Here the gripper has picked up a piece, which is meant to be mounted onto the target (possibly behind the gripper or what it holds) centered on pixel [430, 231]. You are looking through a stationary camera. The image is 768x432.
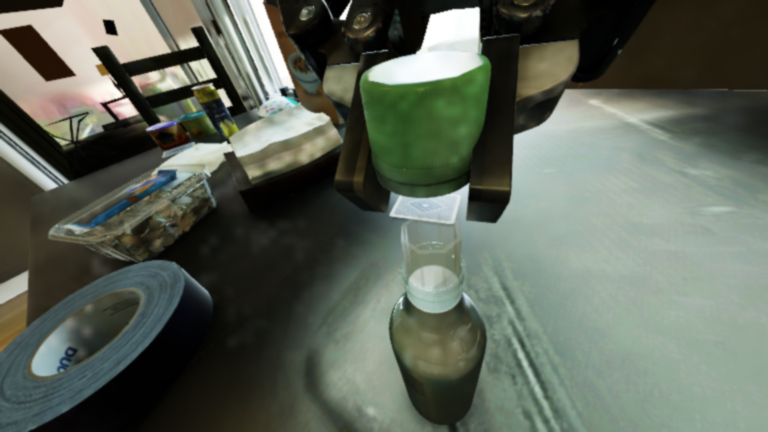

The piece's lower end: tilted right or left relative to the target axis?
Left
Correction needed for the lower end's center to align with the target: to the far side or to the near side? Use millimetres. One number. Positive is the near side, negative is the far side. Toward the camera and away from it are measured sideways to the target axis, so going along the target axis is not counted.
-3.6
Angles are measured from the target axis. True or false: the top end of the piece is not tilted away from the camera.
True
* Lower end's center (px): (424, 167)
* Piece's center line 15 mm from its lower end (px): (423, 107)
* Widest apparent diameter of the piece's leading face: 100 px
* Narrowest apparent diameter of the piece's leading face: 55 px
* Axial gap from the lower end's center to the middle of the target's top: 26.1 mm
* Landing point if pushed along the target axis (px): (429, 239)
